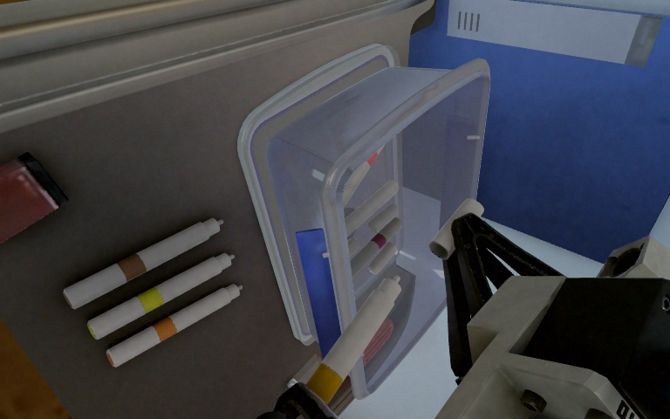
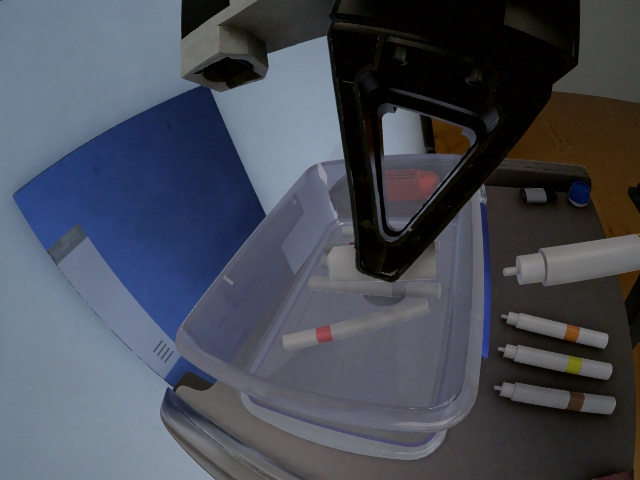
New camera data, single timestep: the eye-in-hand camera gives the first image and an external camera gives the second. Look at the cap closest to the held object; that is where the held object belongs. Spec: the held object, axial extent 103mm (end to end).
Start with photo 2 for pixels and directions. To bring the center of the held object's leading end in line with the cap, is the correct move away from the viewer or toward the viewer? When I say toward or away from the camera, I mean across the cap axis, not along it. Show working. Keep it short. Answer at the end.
Photo 2: leading end at [502, 272], cap at [435, 259]
Photo 1: leading end at [398, 276], cap at [438, 250]
Let g be the gap along the axis, d the offset away from photo 2's camera, and s the offset downward in photo 2
s ≈ 6.2 mm
In photo 2 it looks 25.1 mm out along the axis: 1.0 g - 0.03 d = 25.1
In photo 1 it looks 23.2 mm out along the axis: 0.87 g + 0.46 d - 0.18 s = 23.2
Solving: g = 25.3 mm, d = 5.1 mm
Answer: Toward
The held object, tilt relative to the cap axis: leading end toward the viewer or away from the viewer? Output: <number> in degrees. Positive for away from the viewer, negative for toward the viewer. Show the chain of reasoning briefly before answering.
Leading end at [502, 272]
50 mm back along its center line: [618, 255]
If it were straight, that would be at [612, 261]
The difference has a component of 6.7 px toward the viewer
At about 1.33 px/mm, that's 6.7 / 1.33 = 5.0 mm
Its back end leans asin(5.0 / 50) = 6° that way, so its leading end points away from the viewer
Answer: 6
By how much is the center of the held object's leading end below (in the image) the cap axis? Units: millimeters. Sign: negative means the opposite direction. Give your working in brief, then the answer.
Leading end at [502, 272], cap at [435, 259]
Gap along the axis ≈ 25.2 mm
Pushed straight in, it lands at [435, 276]
Its miss has a component of 17.8 px toward the bottom of the picture
Scale that way ≈ 2.86 px/mm
Offset = 17.8 / 2.86 = 6.2 mm
Answer: 6.2
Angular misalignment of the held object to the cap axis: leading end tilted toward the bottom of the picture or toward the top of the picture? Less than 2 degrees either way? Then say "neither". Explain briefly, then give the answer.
Leading end at [502, 272]
50 mm back along its center line: [618, 255]
If it were straight, that would be at [612, 261]
The difference has a component of 5.8 px toward the top of the picture
At about 2.66 px/mm, that's 5.8 / 2.66 = 2.2 mm
Its back end leans asin(2.2 / 50) = 3° that way, so its leading end points toward the bottom of the picture
Answer: Down
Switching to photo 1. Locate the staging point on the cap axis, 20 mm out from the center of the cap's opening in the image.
[417, 277]
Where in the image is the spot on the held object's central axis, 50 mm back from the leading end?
[344, 354]
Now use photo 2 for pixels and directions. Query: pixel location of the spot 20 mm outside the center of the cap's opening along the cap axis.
[491, 255]
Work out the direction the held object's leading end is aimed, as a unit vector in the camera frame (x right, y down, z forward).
[-0.89, 0.12, 0.43]
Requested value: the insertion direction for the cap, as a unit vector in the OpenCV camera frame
[-0.94, 0.07, 0.34]
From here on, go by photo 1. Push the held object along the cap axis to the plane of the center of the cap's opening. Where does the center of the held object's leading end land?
[425, 243]
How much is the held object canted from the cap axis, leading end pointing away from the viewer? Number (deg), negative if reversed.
5
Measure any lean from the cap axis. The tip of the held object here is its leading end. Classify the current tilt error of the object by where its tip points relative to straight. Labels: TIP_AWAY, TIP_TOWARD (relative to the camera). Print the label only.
TIP_AWAY
